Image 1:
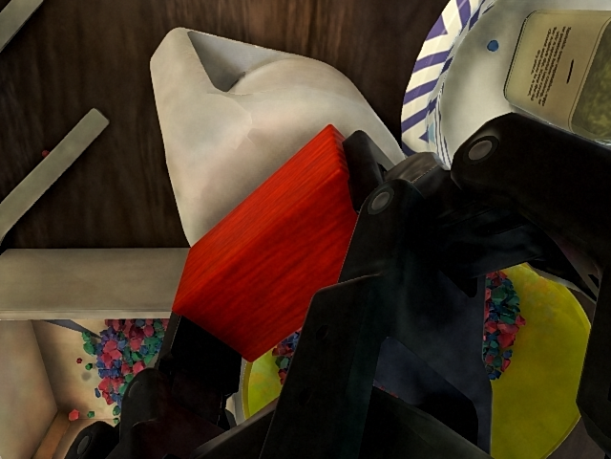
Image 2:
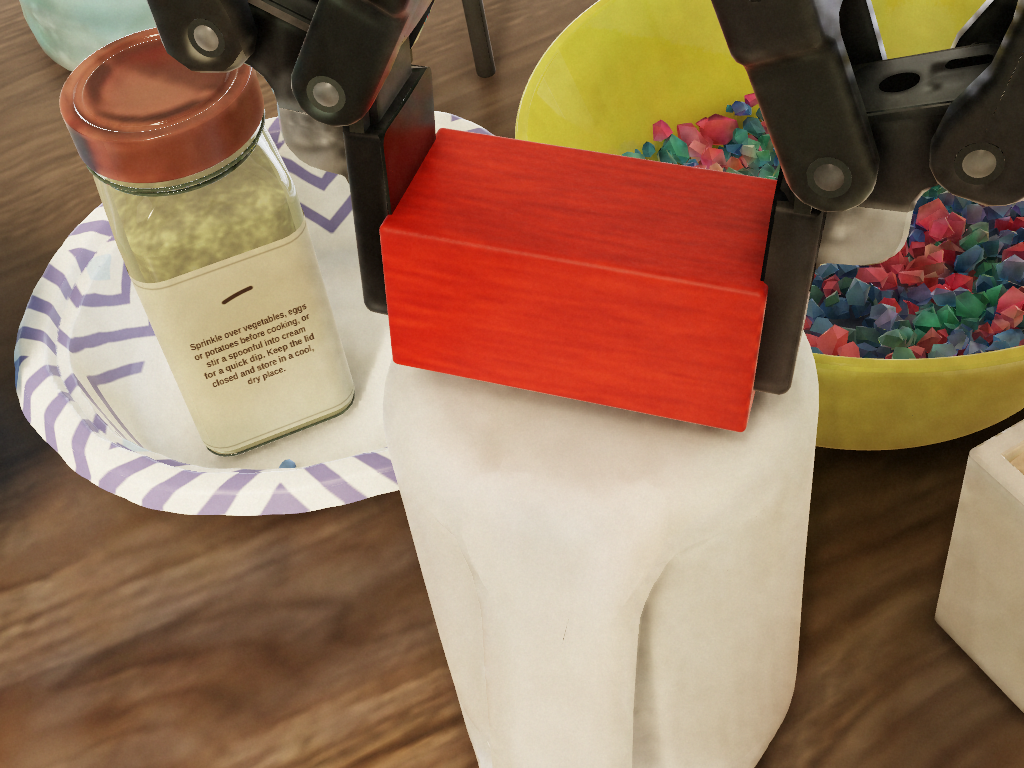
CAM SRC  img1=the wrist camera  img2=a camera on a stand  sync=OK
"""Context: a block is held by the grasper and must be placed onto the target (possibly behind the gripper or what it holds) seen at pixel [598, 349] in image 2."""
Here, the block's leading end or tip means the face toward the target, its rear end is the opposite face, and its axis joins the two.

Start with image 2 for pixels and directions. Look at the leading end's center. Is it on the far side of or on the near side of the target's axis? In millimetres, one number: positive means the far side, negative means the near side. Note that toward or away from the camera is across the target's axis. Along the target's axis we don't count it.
-2.3
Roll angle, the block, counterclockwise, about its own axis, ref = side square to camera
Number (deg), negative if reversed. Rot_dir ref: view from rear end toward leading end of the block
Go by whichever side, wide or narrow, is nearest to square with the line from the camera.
-14
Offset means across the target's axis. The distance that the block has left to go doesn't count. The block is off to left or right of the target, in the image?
Left
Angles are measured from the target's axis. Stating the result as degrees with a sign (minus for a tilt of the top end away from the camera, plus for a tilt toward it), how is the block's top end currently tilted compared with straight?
-3°
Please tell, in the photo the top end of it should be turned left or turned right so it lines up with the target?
left
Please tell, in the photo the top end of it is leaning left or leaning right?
right
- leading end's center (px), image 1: [289, 220]
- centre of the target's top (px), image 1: [292, 222]
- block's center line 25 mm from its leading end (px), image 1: [289, 269]
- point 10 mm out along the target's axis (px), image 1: [292, 236]
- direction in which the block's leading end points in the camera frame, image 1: [-0.03, -0.53, 0.84]
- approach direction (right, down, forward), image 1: [-0.03, -0.43, 0.90]
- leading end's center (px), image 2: [585, 341]
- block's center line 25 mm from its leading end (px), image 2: [588, 224]
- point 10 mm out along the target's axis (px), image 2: [594, 309]
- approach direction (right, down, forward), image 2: [0.11, 0.67, 0.73]
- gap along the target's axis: 4.8 mm
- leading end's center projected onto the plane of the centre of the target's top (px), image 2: [587, 360]
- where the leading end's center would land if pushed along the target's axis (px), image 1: [289, 213]
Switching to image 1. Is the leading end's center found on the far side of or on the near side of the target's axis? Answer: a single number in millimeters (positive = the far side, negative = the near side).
-3.0
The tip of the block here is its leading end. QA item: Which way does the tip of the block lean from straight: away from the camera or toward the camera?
The tip leans 7° toward the camera.
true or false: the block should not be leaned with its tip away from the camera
false
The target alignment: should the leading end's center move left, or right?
right
